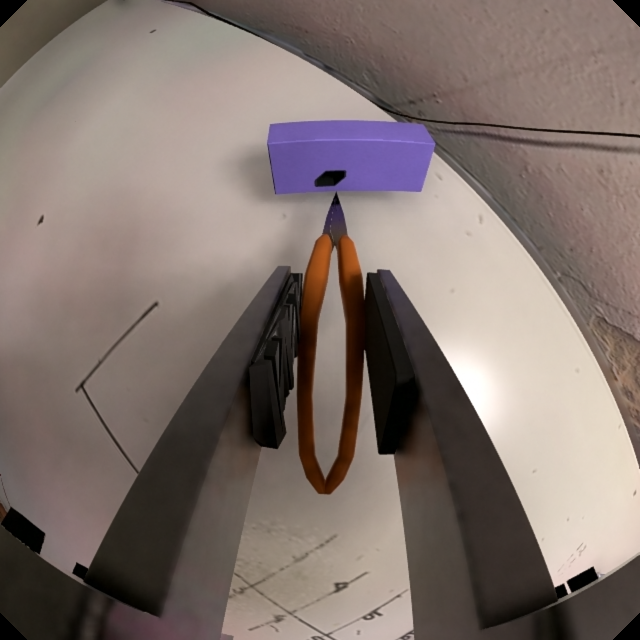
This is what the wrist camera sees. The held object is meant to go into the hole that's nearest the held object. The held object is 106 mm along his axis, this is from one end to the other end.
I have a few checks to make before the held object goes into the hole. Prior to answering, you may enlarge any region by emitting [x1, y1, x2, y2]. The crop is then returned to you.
[270, 150, 380, 260]
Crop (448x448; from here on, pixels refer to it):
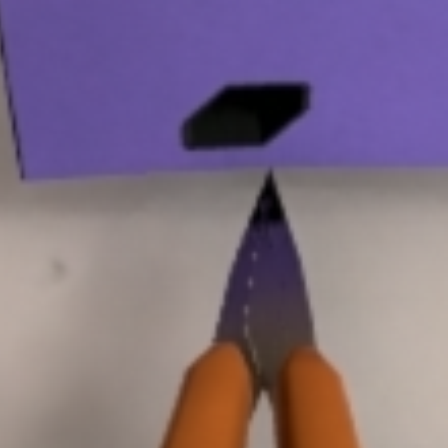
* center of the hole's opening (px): [245, 116]
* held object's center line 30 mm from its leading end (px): [263, 401]

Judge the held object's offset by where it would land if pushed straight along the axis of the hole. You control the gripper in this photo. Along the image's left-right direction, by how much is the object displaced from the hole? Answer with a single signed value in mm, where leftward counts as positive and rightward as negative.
-1 mm

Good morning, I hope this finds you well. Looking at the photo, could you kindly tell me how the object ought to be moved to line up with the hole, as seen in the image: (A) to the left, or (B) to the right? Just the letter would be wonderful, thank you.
A
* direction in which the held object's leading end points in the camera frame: [0.05, -0.90, 0.43]
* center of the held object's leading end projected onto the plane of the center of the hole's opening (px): [266, 160]
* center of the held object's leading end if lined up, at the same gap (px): [246, 126]
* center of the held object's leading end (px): [268, 171]

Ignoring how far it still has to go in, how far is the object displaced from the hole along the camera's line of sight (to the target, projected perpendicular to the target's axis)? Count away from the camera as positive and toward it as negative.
+6 mm

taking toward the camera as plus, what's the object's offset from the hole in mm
-6 mm

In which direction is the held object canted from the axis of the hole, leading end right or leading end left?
right
